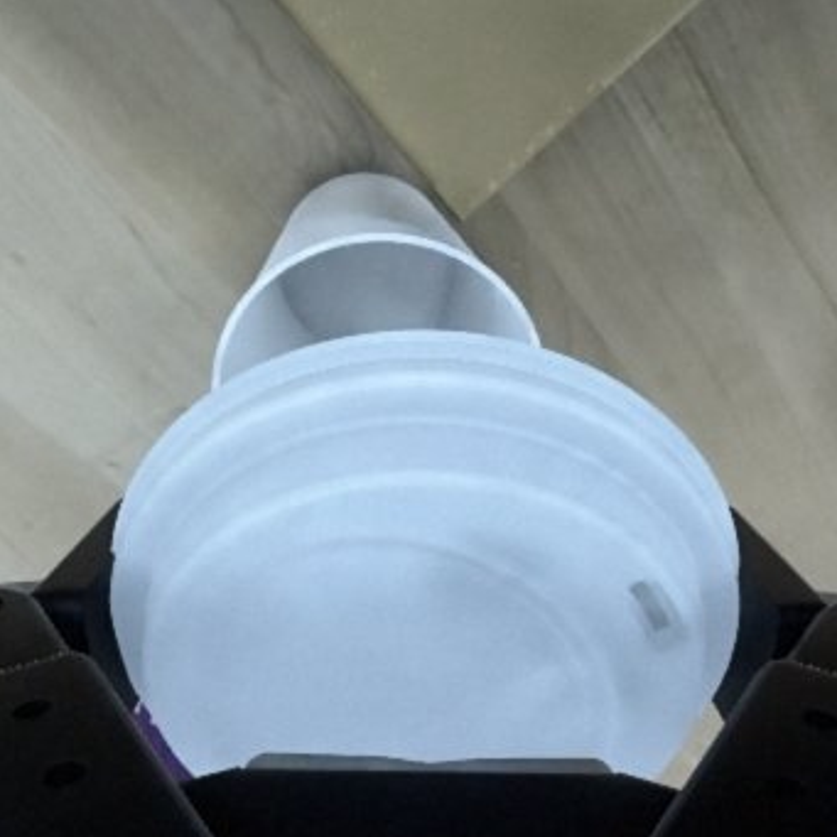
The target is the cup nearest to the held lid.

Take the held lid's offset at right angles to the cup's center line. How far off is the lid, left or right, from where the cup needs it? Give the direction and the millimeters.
2.9 mm right

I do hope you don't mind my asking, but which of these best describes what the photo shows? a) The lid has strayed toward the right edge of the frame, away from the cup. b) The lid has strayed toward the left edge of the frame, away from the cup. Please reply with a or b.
a

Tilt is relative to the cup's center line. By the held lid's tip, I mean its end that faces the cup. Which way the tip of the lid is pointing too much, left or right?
It points too much to the right.

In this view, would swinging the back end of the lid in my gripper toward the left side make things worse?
Yes

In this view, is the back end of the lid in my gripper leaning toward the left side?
Yes

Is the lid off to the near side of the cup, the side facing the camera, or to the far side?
near

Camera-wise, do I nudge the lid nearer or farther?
farther
